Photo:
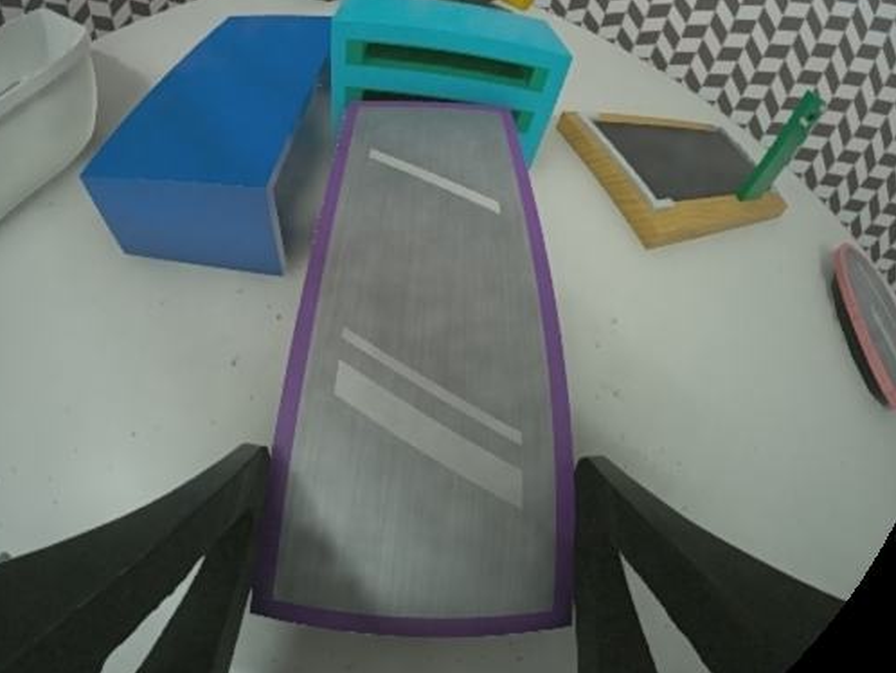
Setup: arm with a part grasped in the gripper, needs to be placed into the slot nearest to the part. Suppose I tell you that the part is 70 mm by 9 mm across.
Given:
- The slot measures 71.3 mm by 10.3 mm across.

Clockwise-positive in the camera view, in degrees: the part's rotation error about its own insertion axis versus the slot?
-7°
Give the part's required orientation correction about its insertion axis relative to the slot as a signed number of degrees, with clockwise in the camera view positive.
7°
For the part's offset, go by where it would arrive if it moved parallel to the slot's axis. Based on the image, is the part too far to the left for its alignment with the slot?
Yes
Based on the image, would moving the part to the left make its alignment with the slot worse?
Yes
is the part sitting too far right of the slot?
no
